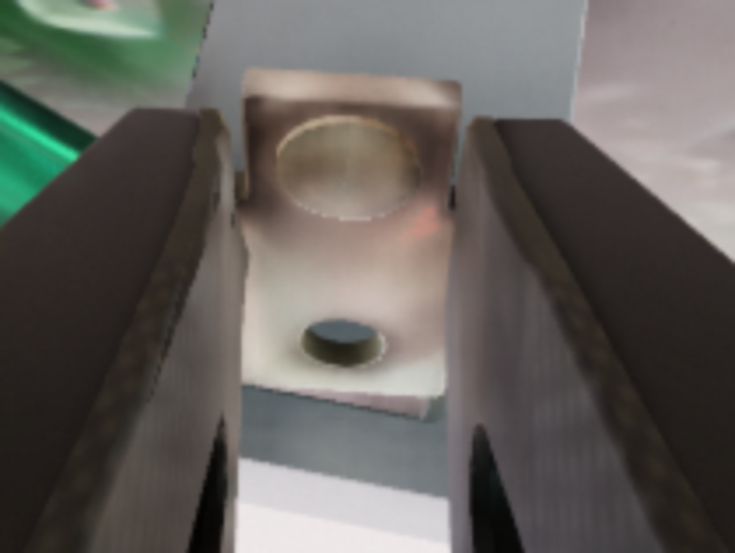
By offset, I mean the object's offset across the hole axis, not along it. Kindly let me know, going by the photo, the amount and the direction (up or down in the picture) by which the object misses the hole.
Down, 2.0 mm
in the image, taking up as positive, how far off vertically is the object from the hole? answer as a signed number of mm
-2.0 mm
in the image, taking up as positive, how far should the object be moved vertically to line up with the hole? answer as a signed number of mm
+2.0 mm
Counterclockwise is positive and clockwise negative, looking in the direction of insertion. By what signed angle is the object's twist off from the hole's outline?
+6.8°
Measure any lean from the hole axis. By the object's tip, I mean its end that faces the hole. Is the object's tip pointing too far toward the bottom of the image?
Yes
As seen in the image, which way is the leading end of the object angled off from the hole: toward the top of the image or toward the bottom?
bottom
